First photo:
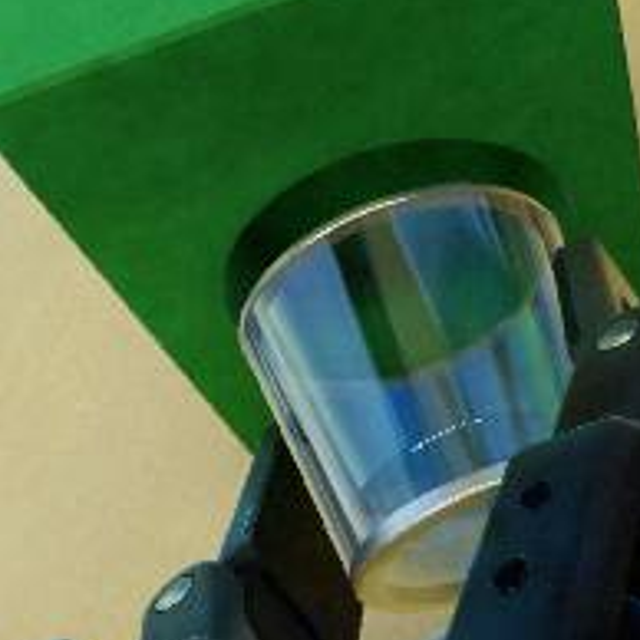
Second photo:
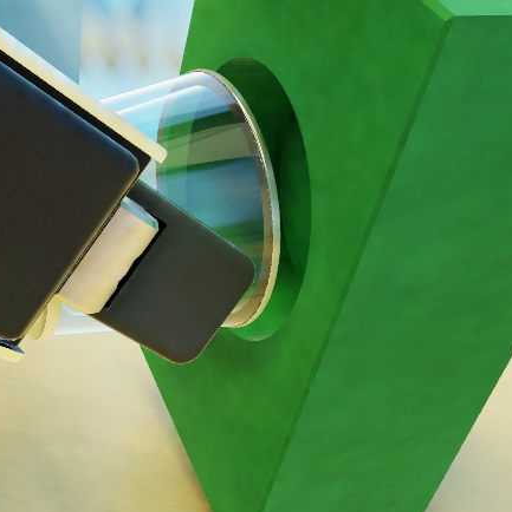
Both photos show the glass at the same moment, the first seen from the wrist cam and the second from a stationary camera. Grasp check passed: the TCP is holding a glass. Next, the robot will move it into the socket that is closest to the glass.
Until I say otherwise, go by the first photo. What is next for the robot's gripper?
Swing the glass's back end 5° left and 3° closer to the camera, pivoting on its leading end. Then guide it straight in.
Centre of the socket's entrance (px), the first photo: (402, 267)
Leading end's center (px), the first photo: (403, 295)
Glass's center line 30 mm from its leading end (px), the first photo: (473, 475)
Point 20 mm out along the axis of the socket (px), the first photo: (434, 379)
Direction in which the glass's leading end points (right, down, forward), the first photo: [-0.29, -0.75, 0.59]
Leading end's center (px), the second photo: (215, 199)
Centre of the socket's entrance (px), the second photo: (240, 200)
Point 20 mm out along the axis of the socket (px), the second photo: (141, 207)
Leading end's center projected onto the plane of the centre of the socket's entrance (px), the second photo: (237, 198)
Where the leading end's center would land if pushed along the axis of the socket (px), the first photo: (396, 270)

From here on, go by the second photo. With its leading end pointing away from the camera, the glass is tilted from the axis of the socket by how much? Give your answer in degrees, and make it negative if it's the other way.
1

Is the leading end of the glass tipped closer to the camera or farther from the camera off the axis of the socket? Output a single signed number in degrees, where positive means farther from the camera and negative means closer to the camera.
1
